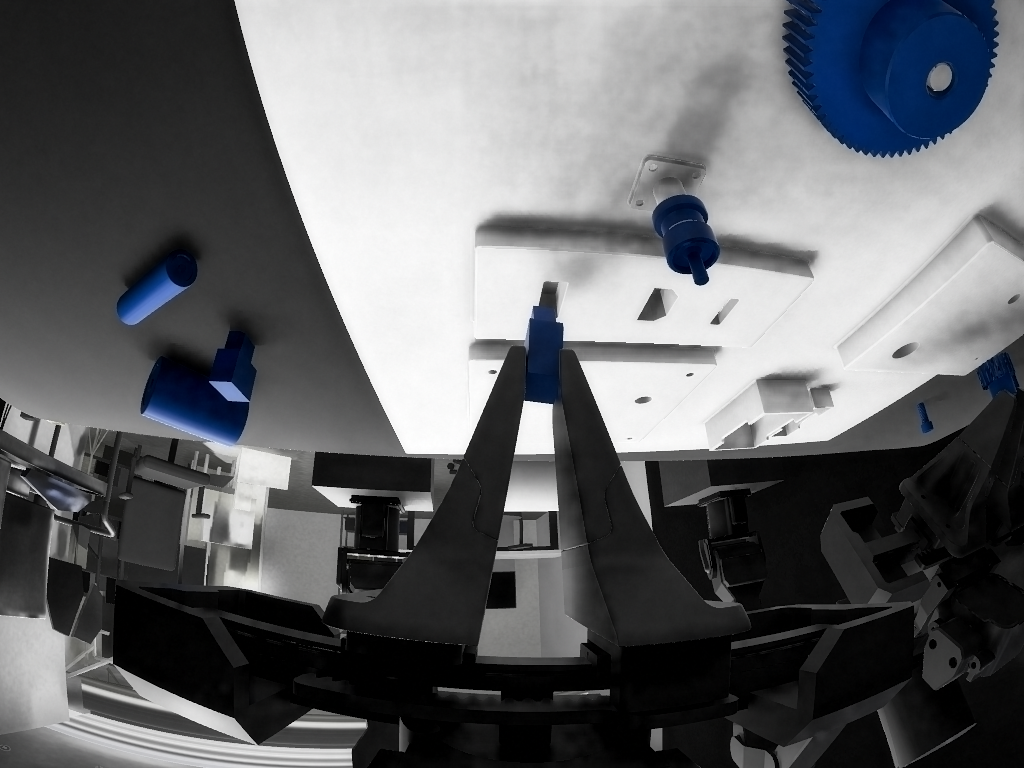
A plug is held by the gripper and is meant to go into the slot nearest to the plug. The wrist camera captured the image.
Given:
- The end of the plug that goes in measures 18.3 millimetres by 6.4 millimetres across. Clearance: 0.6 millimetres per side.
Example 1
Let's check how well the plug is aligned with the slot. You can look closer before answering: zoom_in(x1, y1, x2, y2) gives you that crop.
zoom_in(430, 230, 660, 460)
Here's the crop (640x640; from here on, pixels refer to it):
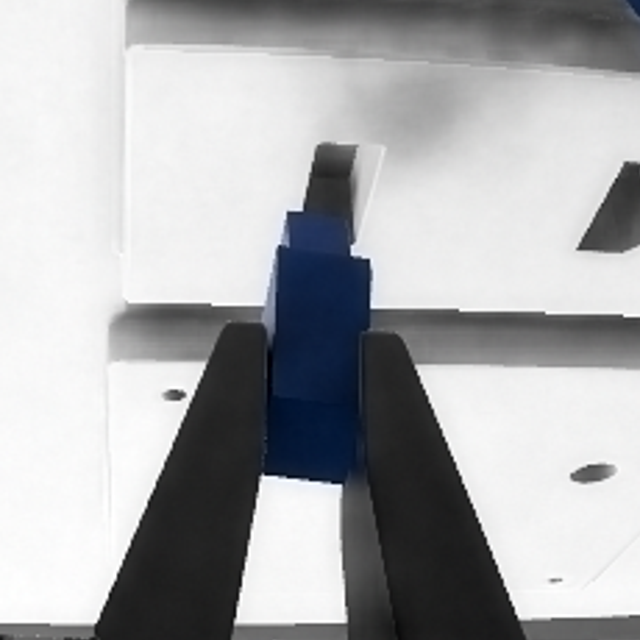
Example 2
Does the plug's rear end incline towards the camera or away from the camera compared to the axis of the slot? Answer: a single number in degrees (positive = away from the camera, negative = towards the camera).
-25
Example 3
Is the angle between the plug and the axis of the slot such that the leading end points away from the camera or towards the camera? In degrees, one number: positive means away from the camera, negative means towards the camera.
25
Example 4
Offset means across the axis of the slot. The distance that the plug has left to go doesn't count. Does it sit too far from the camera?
No.
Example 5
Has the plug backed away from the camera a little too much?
No
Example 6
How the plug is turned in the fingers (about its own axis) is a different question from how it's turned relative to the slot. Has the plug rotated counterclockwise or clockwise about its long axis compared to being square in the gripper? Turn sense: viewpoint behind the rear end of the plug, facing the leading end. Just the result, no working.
Clockwise
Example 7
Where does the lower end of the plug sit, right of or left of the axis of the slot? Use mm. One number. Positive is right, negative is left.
-4.9
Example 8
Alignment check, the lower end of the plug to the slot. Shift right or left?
Right
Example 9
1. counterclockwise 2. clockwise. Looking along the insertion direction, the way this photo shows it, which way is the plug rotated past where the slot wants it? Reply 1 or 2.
2
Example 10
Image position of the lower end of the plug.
(301, 285)
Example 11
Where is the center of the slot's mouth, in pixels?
(338, 197)
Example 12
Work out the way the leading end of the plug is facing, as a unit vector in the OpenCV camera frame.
[0.02, -0.64, 0.77]
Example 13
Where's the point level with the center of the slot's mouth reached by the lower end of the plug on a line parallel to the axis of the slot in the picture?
(294, 191)
